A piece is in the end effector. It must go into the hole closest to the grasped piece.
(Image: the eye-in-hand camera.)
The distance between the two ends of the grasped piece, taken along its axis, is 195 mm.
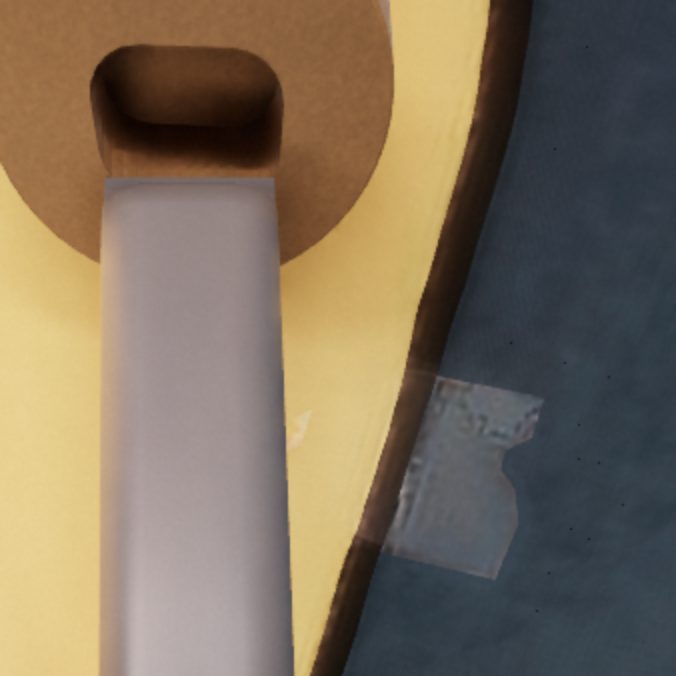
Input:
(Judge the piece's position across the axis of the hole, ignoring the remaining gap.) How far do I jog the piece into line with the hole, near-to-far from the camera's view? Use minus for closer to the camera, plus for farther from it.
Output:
-10.2 mm
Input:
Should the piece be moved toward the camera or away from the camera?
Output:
toward the camera
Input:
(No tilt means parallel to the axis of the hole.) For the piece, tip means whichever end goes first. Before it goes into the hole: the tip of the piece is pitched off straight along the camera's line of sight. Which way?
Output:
Toward the lens
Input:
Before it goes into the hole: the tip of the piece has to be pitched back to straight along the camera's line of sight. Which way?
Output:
Away from the lens
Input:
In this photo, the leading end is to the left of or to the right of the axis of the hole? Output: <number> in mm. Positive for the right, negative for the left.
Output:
0.4
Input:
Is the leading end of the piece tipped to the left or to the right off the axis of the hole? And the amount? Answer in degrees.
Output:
1 degree left
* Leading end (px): (190,176)
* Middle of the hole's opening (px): (188,129)
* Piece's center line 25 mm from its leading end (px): (191,281)
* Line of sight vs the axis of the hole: 40 degrees
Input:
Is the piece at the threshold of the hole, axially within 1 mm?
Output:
Yes
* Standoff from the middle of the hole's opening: 0.4 mm
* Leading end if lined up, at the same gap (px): (188,130)
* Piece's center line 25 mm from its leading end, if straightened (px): (189,275)
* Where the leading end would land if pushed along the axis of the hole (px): (190,175)
